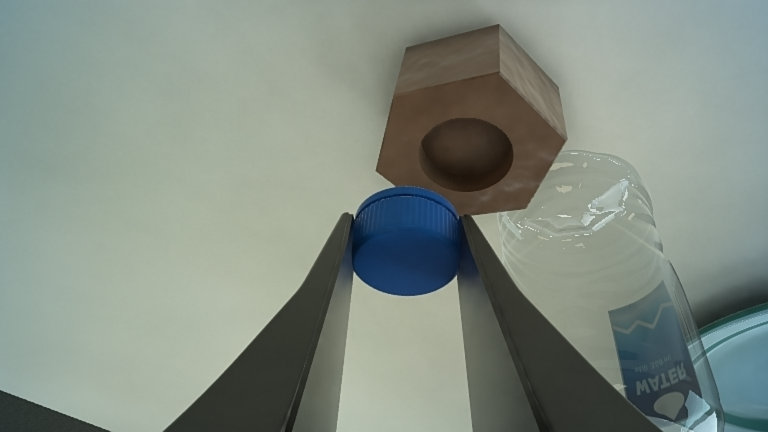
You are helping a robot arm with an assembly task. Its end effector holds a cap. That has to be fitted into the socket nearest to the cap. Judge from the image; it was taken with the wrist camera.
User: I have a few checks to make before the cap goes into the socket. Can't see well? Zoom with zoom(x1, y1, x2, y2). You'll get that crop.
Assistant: zoom(300, 70, 610, 380)
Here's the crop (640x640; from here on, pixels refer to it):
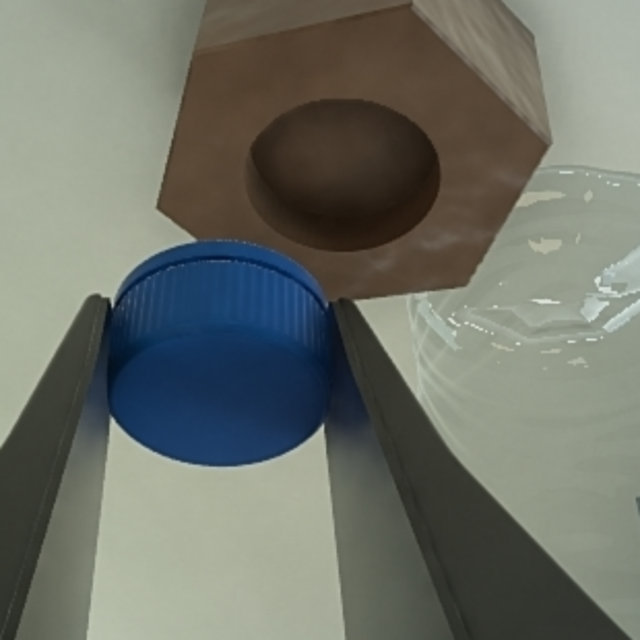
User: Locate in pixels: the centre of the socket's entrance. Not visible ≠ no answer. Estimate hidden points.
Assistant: [340, 180]
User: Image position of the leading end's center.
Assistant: [220, 319]
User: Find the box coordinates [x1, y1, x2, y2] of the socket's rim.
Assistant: [244, 98, 440, 251]
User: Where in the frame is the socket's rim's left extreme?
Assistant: [244, 170]
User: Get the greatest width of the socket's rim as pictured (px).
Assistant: 197
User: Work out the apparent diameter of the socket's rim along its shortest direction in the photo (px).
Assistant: 153
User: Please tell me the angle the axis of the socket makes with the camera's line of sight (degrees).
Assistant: 38.5
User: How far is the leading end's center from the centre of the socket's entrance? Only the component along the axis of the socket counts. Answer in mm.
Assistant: 33.4 mm
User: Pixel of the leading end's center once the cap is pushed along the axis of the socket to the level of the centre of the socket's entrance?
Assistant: [245, 171]
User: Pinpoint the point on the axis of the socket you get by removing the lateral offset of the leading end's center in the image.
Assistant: [330, 331]
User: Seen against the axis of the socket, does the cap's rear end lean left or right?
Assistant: Right
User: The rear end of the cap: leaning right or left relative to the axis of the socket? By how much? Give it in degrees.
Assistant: 5.8 deg right
